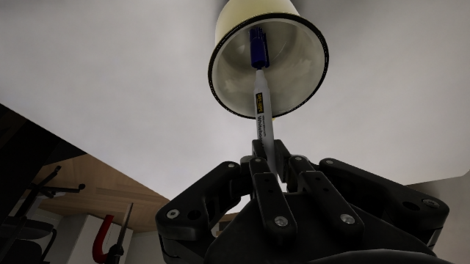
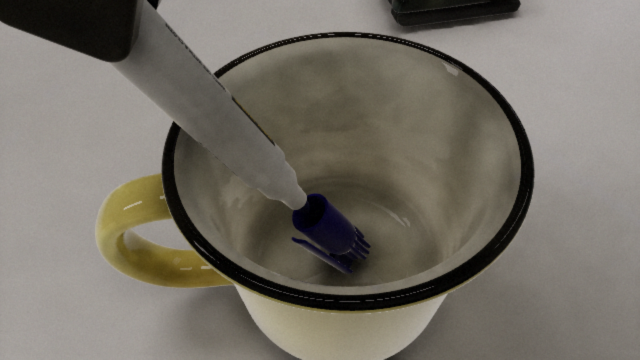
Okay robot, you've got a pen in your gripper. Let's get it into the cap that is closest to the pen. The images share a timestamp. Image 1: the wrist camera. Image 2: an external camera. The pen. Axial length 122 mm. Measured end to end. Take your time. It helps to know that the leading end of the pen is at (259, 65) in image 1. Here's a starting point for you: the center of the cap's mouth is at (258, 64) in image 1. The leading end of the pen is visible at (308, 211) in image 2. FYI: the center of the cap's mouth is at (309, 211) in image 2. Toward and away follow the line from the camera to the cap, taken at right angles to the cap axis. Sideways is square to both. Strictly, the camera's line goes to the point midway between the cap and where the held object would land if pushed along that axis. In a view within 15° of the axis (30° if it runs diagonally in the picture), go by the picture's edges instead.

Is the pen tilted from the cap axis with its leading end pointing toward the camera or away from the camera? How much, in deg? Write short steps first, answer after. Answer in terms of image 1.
If it were straight, the pen would be seen about 60° from end-on
It's seen about 56° from end-on
Its tail end leans 60 - 56 = 4° toward the camera, so its leading end points away from the camera
Answer: away, 4 deg
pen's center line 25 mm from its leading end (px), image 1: (261, 87)
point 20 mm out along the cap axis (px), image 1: (260, 82)
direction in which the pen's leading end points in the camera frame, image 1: [-0.05, -0.96, 0.26]
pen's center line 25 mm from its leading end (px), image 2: (270, 173)
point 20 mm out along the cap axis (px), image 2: (276, 185)
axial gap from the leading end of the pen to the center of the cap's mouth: 0.8 mm
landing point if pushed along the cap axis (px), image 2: (309, 212)
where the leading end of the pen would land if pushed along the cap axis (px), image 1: (259, 64)
